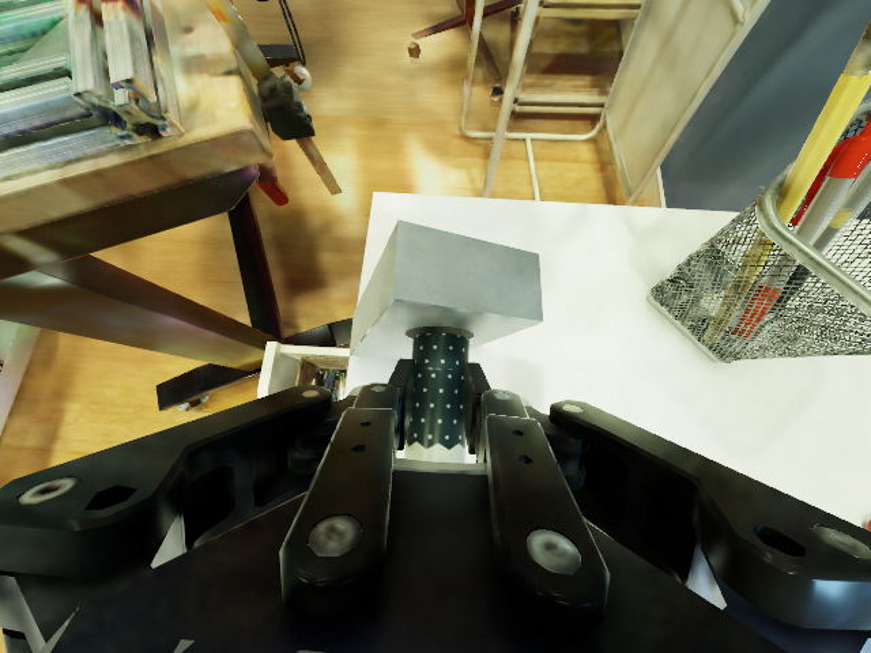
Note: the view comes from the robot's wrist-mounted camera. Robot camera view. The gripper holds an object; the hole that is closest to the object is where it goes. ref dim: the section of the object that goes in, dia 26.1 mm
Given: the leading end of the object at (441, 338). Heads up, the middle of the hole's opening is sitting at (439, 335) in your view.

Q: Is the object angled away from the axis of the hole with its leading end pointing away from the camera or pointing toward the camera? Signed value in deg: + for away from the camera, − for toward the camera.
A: -1
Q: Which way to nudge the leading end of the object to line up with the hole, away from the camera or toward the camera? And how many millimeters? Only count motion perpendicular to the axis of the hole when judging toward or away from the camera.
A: Unclear from this view: probably between 9.0 mm toward and 2.0 mm away. I'd look again from closer, or from another side.
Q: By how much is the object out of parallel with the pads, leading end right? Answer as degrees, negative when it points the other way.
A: -1
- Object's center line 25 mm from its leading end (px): (439, 394)
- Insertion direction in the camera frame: [0.03, -0.96, 0.26]
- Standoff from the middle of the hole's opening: 1.3 mm
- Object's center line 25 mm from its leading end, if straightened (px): (439, 394)
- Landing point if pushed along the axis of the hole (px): (441, 336)
